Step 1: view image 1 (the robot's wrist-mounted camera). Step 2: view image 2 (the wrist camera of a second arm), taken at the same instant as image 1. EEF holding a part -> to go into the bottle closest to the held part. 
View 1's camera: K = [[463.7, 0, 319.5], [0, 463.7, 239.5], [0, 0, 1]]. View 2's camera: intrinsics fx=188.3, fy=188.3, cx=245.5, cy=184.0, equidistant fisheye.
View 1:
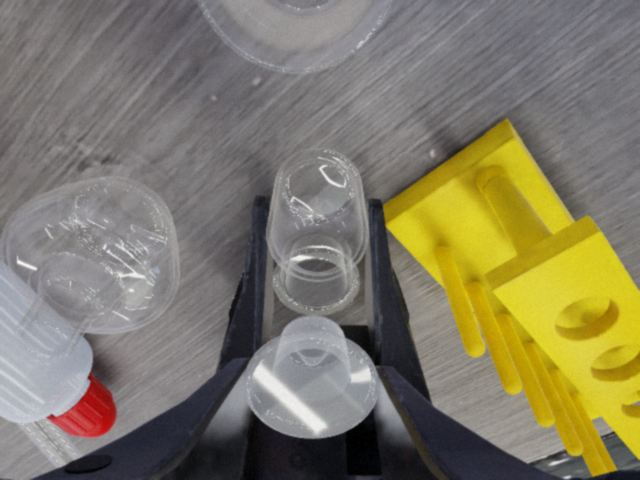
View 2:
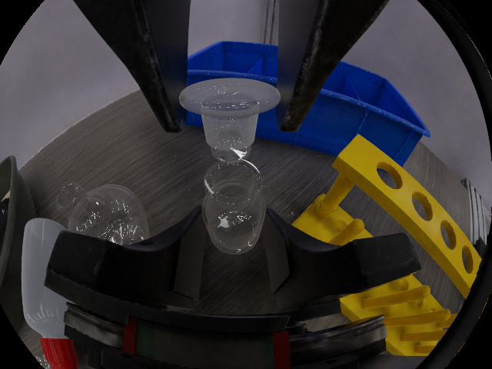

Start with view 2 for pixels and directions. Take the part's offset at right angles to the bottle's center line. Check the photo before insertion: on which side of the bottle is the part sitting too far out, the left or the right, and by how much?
The left, 0.7 mm

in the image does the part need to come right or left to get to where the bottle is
right

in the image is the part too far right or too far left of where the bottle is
too far left

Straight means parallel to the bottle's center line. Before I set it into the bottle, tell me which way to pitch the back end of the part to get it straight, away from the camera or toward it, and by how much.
Toward the camera by 9.3°

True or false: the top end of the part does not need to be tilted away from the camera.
True
